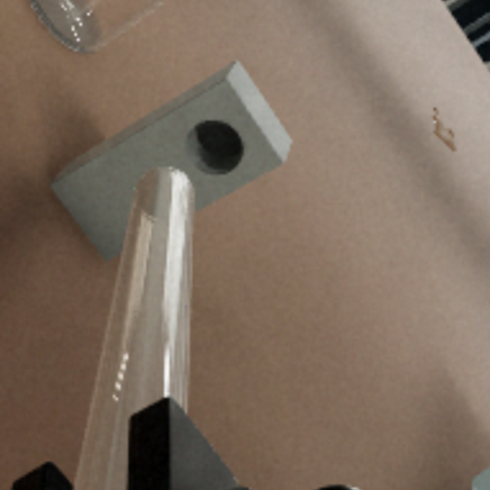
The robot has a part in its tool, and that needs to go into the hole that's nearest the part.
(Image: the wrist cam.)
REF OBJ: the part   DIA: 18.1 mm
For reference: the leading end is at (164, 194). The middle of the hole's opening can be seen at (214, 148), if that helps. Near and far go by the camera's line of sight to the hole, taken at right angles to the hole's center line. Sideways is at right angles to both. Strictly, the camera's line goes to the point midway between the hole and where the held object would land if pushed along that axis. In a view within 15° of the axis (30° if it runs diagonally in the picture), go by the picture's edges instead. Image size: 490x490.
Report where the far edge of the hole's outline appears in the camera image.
(201, 171)

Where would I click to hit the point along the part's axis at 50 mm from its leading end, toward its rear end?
(156, 258)

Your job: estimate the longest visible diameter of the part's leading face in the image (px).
60 px

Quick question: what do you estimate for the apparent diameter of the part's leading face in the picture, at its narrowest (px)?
57 px

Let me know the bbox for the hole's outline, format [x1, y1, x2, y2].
[185, 120, 243, 175]

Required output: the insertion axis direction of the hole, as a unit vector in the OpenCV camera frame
[0.19, -0.35, 0.92]

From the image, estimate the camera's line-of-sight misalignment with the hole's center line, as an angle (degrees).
24°

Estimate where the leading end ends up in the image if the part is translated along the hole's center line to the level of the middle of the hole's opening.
(187, 155)

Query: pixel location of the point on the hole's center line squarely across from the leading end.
(193, 186)

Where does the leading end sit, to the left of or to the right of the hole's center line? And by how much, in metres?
left, 0.006 m

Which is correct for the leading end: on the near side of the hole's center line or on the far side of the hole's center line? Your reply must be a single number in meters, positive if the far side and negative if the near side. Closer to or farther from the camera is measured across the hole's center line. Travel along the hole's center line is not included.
0.007

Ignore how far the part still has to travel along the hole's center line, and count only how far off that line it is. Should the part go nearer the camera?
Yes

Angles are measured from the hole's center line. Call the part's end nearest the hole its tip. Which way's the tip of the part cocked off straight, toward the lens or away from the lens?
Away

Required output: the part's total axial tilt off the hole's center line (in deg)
13°
